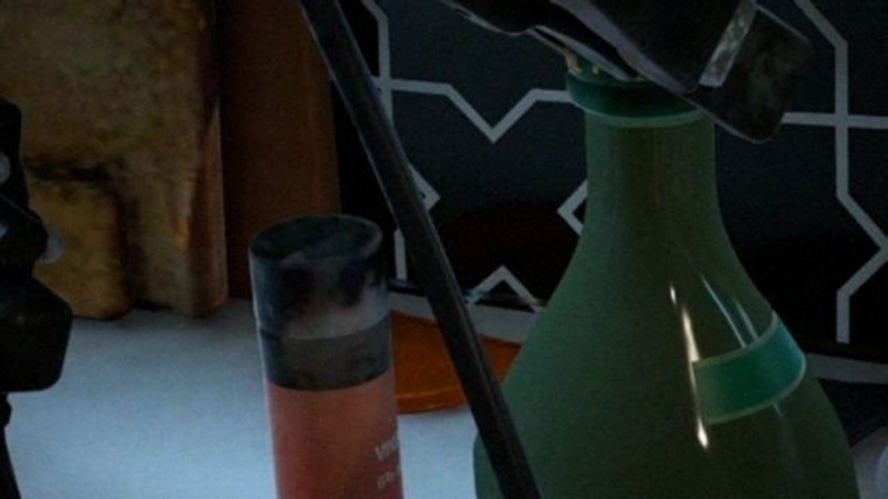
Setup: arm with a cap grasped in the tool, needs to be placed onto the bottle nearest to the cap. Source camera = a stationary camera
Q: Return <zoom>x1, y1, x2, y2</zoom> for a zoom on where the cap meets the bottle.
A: <zoom>520, 0, 740, 220</zoom>
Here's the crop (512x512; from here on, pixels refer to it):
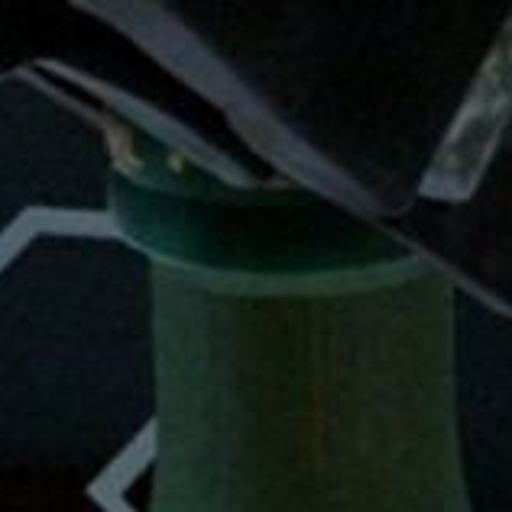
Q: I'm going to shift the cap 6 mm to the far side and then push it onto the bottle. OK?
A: Yes. It's already straight, so go ahead.
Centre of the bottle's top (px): (300, 251)
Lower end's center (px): (298, 222)
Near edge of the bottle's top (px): (301, 297)
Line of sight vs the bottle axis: 73 degrees
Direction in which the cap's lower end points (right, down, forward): [0.06, 0.93, 0.37]
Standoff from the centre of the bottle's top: 4 mm
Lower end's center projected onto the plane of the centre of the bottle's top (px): (299, 271)
